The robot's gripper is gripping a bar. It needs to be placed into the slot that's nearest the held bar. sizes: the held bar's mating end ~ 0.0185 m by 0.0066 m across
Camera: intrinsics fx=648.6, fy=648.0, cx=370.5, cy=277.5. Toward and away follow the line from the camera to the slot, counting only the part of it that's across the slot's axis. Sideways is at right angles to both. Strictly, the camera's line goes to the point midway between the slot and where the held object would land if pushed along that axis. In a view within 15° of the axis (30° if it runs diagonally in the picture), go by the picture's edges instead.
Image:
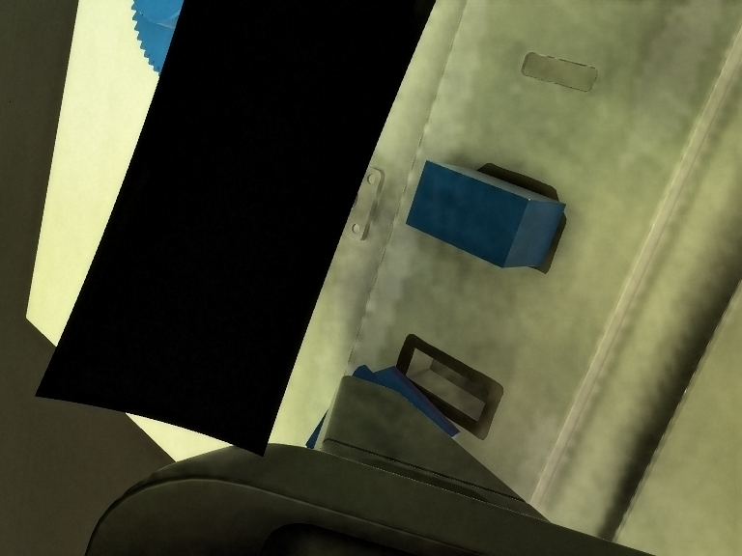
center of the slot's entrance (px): (444, 384)
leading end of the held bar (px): (417, 409)
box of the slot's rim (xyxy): [402, 346, 490, 424]
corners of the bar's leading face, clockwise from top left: (394, 365), (460, 431), (442, 455), (378, 388)
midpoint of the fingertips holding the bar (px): (357, 422)
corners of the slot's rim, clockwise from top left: (413, 346), (490, 391), (477, 424), (402, 377)
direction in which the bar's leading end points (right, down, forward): [0.58, -0.08, 0.81]
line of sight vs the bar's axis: 35.4 degrees
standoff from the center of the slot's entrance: 9 mm
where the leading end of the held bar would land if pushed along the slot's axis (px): (440, 400)
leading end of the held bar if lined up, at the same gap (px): (422, 391)
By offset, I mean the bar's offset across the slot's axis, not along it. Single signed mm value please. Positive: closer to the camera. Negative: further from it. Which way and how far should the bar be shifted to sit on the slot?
2
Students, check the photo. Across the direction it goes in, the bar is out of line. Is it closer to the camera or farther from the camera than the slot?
Farther
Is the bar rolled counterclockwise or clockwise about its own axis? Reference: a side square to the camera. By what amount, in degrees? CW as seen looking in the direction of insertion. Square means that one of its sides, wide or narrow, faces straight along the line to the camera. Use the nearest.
23.7 degrees counterclockwise
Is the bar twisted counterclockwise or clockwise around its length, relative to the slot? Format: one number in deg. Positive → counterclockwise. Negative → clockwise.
-15.2
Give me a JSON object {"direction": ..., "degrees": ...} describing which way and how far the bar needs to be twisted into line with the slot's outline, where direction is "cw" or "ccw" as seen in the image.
{"direction": "ccw", "degrees": 15.2}
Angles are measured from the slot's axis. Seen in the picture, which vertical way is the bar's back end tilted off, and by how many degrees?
Down, 2.6°
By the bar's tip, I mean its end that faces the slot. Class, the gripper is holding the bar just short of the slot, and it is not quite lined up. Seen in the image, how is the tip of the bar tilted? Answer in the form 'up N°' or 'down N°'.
up 2.6°
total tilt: 2.7 degrees
